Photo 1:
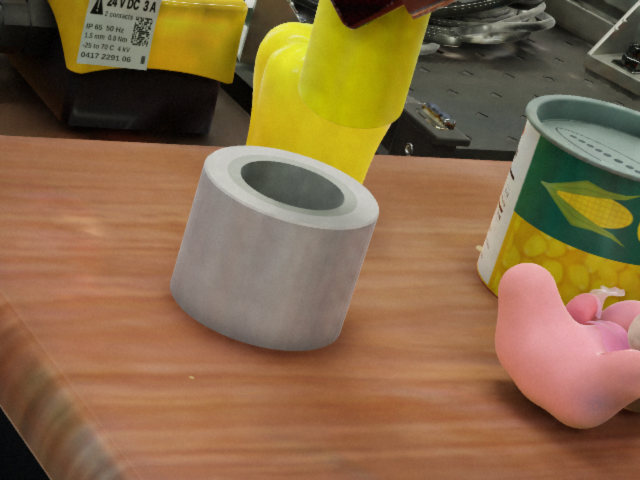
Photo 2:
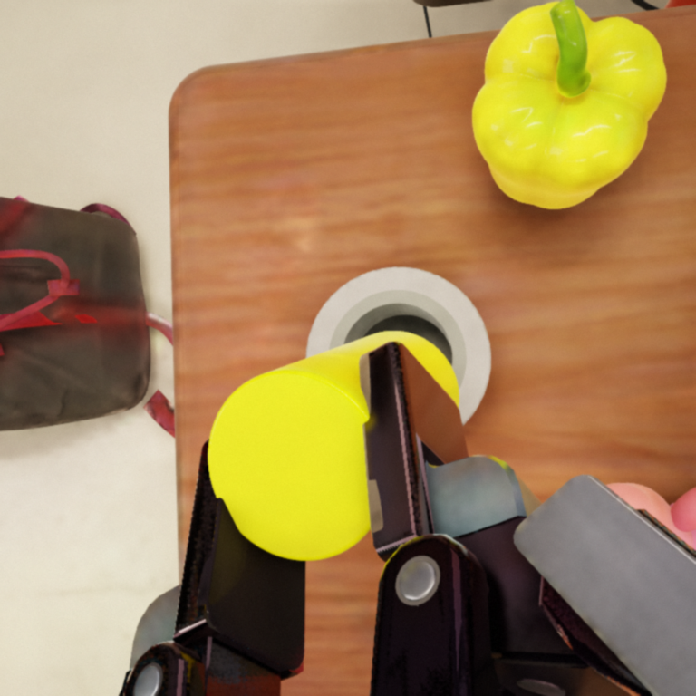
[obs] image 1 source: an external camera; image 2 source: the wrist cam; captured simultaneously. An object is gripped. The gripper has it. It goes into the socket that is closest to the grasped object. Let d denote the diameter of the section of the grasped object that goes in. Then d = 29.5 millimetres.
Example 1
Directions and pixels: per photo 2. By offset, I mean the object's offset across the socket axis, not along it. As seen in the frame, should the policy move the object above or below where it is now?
Above
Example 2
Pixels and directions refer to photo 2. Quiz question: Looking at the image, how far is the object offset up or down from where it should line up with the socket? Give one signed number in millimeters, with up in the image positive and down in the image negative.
-10.5 mm
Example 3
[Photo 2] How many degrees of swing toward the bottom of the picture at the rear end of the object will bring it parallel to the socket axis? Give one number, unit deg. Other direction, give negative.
-12
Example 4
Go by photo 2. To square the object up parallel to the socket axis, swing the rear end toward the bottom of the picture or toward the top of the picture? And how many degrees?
up, 12 deg
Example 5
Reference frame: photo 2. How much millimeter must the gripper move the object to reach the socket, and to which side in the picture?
2.8 mm to the left
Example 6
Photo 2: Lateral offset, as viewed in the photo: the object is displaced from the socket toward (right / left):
Right
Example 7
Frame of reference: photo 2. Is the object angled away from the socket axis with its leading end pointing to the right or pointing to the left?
right
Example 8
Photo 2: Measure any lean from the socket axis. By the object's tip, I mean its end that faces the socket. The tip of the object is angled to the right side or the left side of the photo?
It is angled to the right side.
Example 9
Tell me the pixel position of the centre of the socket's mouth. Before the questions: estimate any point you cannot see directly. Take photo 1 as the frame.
(292, 185)
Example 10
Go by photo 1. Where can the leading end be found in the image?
(350, 96)
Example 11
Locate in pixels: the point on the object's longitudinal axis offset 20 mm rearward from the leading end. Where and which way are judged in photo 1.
(366, 36)
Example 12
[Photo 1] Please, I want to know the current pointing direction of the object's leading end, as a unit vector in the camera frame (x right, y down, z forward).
[-0.20, 0.76, 0.62]
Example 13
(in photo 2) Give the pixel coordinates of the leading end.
(395, 394)
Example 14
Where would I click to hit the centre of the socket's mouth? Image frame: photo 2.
(396, 358)
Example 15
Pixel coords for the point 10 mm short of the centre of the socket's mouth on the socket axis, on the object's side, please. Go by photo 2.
(392, 355)
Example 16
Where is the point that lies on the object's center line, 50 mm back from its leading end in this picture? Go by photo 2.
(312, 452)
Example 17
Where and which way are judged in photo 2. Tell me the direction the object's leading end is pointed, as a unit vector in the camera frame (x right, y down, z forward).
[0.33, -0.12, 0.94]
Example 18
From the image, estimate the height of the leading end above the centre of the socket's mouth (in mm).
32.5 mm
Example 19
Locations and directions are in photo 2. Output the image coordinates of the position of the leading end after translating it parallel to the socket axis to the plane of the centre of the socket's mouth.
(406, 396)
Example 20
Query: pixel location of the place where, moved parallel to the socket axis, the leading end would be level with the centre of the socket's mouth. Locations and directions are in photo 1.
(317, 202)
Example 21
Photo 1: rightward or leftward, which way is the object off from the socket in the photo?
rightward
